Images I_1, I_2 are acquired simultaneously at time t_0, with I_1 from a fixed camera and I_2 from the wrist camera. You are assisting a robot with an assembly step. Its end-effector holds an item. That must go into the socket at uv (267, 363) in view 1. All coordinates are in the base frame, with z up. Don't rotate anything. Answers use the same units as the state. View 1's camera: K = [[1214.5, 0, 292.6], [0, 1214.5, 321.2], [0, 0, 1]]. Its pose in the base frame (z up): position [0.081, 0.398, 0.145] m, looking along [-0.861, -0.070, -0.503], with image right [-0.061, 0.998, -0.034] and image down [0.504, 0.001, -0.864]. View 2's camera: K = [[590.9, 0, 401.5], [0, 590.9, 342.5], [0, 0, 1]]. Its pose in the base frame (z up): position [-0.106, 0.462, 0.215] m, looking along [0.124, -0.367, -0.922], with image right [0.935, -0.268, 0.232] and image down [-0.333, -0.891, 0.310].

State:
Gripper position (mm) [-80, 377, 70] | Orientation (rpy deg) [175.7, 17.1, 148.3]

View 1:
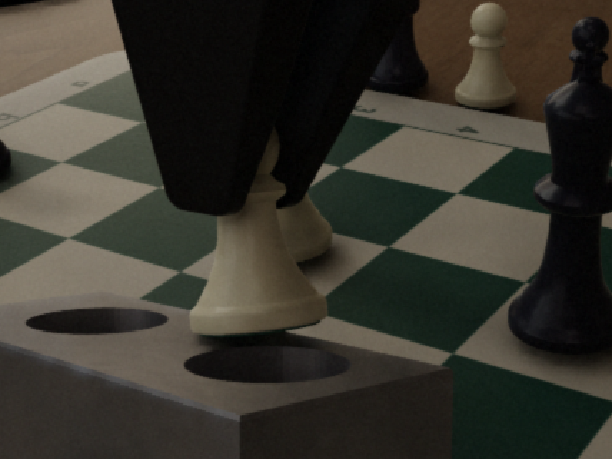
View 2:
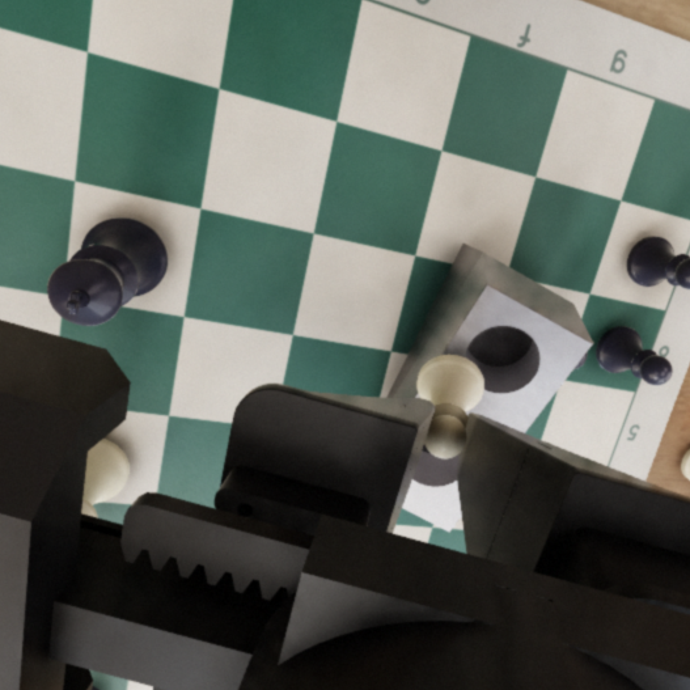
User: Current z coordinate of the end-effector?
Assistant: 70 mm

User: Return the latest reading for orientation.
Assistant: [175.7, 17.1, 148.3]

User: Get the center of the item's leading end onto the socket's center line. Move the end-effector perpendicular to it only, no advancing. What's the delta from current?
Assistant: [16, 3, 6]

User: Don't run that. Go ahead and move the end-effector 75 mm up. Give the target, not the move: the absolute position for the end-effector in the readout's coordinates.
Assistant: [-80, 377, 145]
